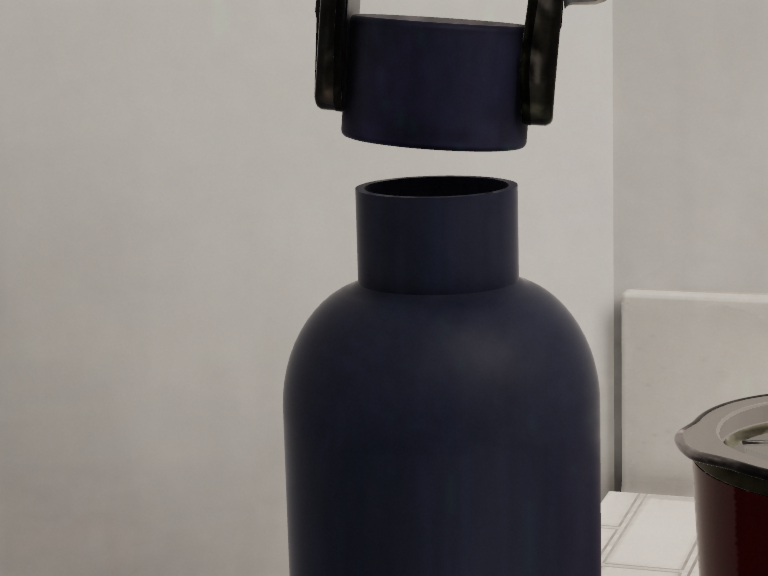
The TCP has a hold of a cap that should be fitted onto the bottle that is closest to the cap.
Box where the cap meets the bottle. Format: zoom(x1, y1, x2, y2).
zoom(280, 0, 580, 300)
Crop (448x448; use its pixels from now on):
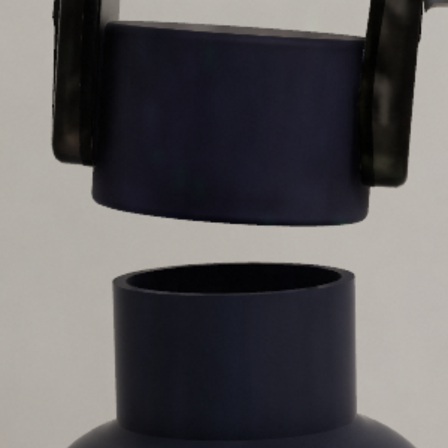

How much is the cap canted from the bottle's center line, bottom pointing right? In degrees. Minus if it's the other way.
-5

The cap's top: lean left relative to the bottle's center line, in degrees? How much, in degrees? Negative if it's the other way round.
-5

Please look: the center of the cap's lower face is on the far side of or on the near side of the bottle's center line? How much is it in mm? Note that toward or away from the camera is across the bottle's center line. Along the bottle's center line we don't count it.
Far side, 10.3 mm

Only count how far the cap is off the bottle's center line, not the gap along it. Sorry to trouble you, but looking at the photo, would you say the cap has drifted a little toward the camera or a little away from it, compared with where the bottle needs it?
away

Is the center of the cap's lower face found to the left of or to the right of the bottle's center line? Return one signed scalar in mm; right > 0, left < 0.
-0.4

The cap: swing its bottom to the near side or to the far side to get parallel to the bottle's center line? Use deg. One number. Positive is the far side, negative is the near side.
1
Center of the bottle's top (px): (233, 277)
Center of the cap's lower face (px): (229, 210)
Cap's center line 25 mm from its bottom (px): (240, 46)
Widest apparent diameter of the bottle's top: 245 px
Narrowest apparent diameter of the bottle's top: 33 px
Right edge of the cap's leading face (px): (367, 220)
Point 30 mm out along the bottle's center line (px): (228, 76)
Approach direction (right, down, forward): [0.03, 0.98, 0.19]
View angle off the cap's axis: 85 degrees
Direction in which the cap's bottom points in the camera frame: [-0.06, 0.98, 0.17]
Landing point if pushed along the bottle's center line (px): (230, 268)
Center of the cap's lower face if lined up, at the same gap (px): (232, 218)
